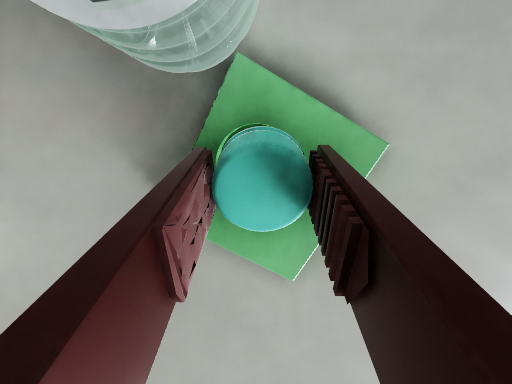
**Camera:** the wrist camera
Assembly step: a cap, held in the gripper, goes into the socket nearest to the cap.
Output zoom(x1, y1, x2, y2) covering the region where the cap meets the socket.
zoom(180, 90, 360, 270)
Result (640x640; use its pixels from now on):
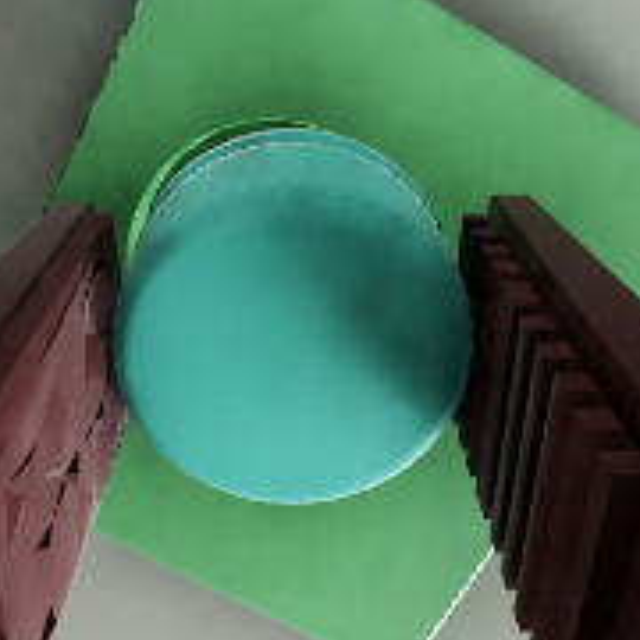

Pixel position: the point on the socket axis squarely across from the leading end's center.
(269, 286)

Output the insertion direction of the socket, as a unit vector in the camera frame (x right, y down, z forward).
[0.02, -0.28, 0.96]

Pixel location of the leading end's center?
(290, 287)

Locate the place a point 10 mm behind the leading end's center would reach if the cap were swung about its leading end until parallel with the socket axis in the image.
(291, 306)

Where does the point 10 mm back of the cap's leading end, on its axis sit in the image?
(291, 330)

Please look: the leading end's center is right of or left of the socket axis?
Right

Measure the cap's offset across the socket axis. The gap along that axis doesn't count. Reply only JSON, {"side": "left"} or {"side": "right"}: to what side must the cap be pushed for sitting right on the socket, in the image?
{"side": "left"}

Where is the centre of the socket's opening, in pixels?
(270, 270)

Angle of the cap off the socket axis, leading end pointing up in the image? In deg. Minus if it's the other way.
13.5

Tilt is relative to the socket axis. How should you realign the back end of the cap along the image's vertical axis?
Tilt it up

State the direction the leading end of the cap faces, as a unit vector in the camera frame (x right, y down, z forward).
[0.01, -0.50, 0.87]

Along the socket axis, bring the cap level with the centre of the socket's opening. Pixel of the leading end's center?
(289, 271)

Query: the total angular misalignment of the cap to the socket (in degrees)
13.5
